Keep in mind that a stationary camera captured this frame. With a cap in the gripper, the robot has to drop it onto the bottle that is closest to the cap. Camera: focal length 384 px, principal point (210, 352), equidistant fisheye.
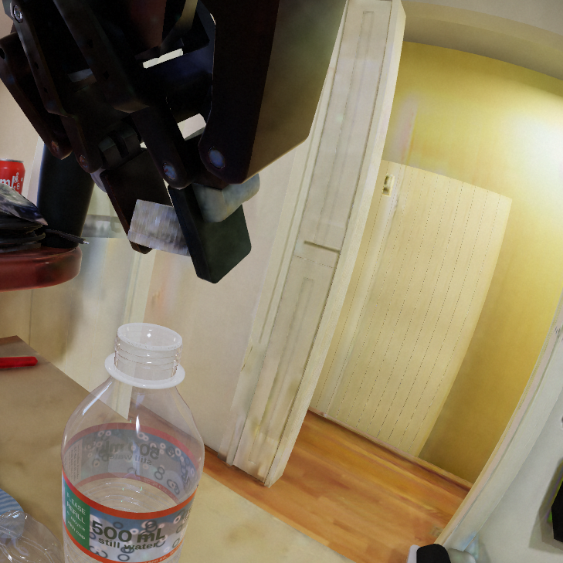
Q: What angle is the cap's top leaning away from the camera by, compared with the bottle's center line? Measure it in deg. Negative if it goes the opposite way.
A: 1

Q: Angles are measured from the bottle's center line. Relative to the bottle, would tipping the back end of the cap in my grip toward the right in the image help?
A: No

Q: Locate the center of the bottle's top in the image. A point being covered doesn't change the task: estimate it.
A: (150, 334)

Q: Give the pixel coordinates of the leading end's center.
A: (168, 247)

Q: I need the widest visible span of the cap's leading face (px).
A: 84 px

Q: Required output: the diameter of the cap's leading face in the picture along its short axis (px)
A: 9 px

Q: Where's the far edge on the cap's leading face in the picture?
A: (168, 243)

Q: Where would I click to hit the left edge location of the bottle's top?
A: (117, 328)

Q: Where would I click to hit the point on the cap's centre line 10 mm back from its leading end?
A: (174, 220)

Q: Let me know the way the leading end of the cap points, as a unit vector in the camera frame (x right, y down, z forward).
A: [-0.26, 0.90, 0.34]

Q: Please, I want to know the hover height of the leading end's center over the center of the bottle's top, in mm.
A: 33.2 mm

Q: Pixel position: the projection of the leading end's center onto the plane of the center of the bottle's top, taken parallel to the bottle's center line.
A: (152, 332)
